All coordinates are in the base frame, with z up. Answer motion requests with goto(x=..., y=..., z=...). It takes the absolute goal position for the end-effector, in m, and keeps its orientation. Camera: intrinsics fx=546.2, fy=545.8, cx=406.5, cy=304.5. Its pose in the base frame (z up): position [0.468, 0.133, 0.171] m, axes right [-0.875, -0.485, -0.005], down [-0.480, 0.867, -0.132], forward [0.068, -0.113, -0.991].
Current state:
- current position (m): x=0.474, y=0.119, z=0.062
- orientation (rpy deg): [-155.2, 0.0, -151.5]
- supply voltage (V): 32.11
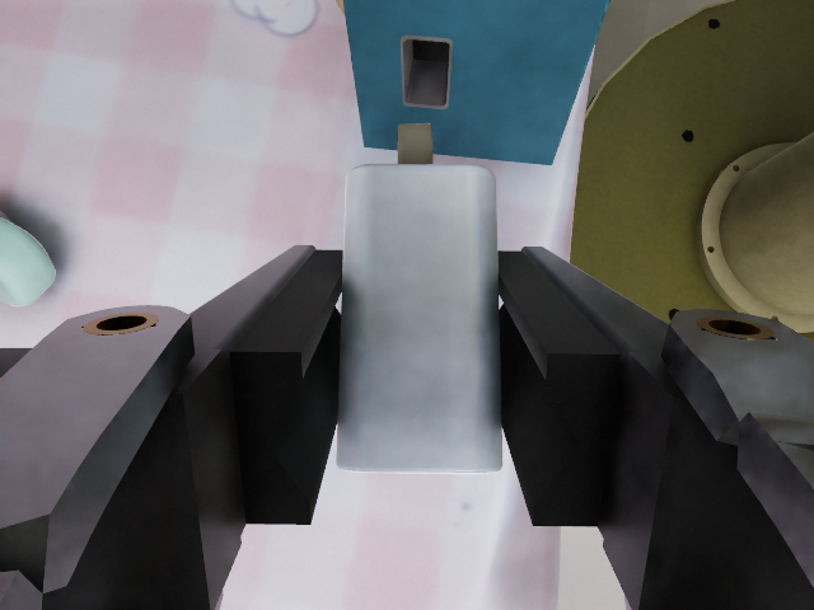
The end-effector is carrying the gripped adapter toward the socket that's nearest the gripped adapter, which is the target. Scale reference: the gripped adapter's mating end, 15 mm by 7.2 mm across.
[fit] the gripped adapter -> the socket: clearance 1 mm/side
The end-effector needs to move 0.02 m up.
goto(x=0.474, y=0.119, z=0.082)
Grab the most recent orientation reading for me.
[-155.2, 0.0, -151.5]
